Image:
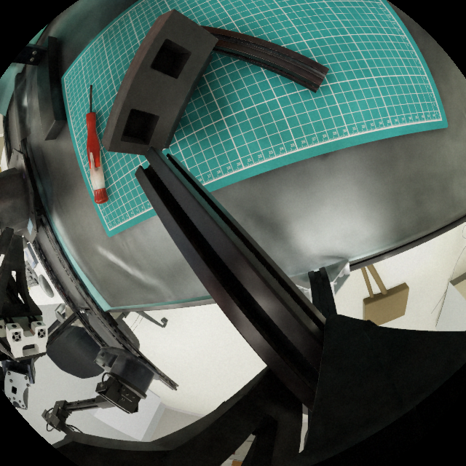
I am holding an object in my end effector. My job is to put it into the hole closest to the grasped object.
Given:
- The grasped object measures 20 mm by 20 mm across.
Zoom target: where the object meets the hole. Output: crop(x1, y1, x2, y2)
crop(90, 20, 310, 240)
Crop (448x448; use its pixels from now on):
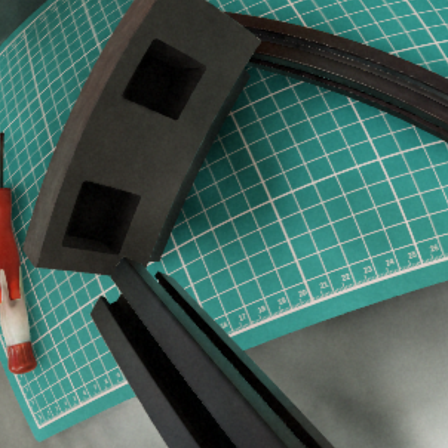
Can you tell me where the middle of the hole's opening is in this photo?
[101, 219]
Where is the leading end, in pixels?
[132, 296]
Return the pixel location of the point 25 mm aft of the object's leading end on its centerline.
[166, 341]
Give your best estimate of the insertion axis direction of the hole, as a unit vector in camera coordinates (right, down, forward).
[-0.69, -0.61, 0.40]
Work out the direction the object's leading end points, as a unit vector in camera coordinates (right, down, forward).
[-0.60, -0.68, 0.41]
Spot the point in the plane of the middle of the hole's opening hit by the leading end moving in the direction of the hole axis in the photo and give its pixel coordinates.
[100, 267]
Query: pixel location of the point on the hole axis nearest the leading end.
[135, 241]
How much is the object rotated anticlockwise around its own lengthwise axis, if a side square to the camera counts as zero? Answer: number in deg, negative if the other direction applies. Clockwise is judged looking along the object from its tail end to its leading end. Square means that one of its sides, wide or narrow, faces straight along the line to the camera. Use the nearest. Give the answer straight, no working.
27
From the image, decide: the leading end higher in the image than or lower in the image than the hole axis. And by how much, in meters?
0.0163 m lower
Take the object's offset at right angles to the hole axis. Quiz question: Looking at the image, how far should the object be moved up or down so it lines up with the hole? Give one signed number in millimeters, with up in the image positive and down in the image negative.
+16.3 mm
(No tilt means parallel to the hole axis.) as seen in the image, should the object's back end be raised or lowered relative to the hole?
it should be raised.
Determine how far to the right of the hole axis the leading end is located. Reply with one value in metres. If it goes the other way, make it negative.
-0.0056
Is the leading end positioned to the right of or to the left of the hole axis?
Left
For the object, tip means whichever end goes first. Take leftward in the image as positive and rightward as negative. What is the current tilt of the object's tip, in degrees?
-6°
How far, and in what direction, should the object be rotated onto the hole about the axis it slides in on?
10 degrees counterclockwise
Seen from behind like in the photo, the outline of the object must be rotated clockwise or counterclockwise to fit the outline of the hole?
counterclockwise
